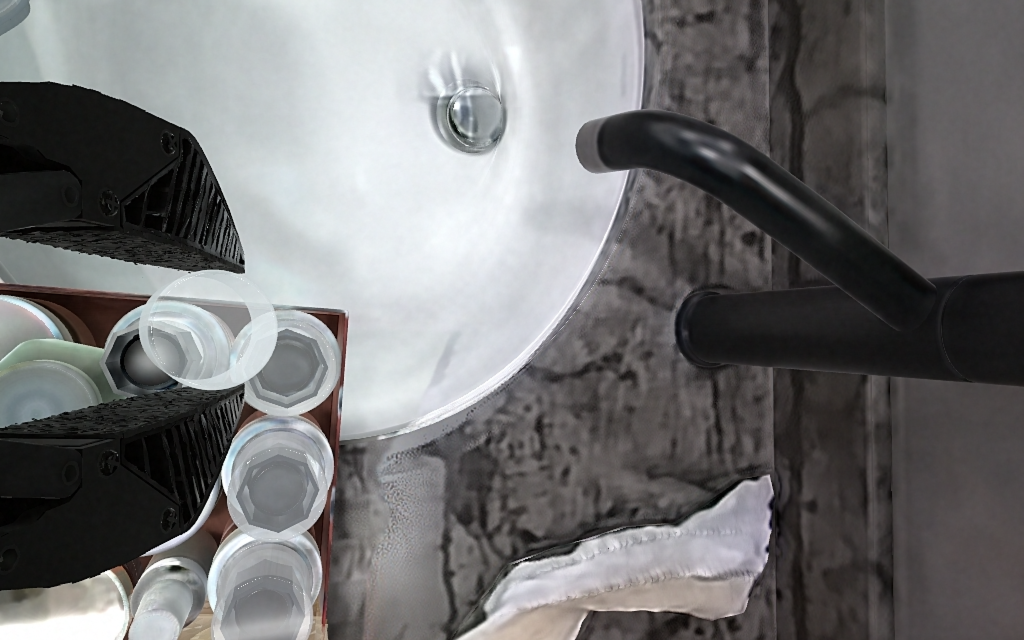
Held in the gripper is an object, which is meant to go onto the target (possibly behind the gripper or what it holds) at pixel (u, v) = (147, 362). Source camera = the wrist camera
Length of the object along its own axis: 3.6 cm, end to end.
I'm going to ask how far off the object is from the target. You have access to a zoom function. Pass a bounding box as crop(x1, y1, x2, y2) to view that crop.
crop(30, 110, 340, 420)
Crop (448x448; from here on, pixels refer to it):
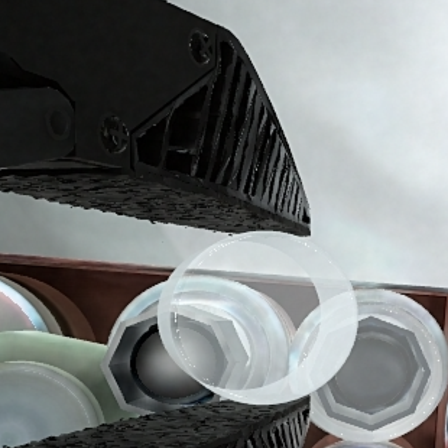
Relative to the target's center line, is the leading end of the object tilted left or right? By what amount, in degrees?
Left, 13°
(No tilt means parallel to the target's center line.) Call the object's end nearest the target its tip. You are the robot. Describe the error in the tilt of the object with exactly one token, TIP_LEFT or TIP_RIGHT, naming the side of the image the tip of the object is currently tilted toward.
TIP_LEFT
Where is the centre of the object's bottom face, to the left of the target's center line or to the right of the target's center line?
Right
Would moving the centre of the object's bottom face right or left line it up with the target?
Left
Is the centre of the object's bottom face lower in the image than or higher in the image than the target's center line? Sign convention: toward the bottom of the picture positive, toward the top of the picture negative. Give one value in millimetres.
-10.5
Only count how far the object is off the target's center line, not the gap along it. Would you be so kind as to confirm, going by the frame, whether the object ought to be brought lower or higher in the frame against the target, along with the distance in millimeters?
Lower, 10.5 mm
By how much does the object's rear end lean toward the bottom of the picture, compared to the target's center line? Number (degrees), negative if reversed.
1
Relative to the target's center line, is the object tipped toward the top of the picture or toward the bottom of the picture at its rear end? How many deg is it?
Down, 1°
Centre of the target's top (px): [169, 364]
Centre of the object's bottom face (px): [242, 315]
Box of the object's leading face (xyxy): [157, 241, 320, 389]
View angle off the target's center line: 10°
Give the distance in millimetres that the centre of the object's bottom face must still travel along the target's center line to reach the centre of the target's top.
Unclear from nearly end-on: about 0 to 24 mm. A side view would help.
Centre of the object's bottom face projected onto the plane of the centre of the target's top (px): [248, 315]
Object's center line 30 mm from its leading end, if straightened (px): [221, 315]
